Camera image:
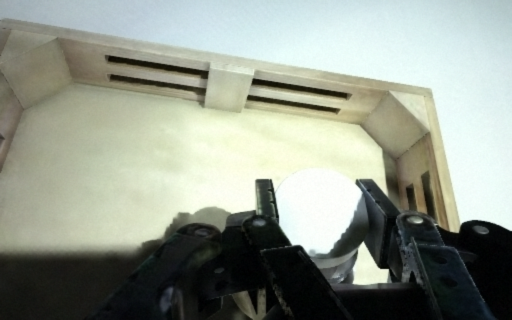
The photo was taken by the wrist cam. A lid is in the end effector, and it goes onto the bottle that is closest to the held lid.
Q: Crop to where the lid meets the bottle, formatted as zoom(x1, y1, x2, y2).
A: zoom(260, 130, 440, 310)
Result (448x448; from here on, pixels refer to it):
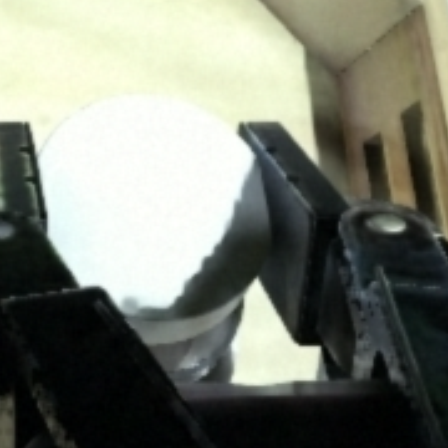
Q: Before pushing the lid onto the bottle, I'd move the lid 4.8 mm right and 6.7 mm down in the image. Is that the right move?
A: Not yet. Tilt the lid's tail end 10.0 deg right and 4.6 deg down in the image, pivoting on its leading end. Then make that move, and push it straight on.
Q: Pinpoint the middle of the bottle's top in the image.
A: [153, 279]
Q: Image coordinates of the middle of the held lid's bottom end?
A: [140, 226]
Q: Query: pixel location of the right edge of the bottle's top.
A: [246, 284]
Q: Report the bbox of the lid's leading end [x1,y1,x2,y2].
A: [23, 122, 259, 343]
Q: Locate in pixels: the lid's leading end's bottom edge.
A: [150, 344]
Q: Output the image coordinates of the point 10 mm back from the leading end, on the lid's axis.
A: [150, 202]
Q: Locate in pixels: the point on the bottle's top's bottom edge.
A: [160, 383]
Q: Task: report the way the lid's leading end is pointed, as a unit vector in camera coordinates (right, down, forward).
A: [-0.02, 0.52, 0.86]
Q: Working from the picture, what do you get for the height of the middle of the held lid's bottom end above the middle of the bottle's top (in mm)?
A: 8.4
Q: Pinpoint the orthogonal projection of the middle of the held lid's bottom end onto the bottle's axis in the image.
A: [170, 266]
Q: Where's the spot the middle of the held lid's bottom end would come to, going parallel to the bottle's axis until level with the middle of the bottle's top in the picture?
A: [124, 240]
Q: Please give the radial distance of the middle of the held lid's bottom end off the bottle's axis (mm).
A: 8.2
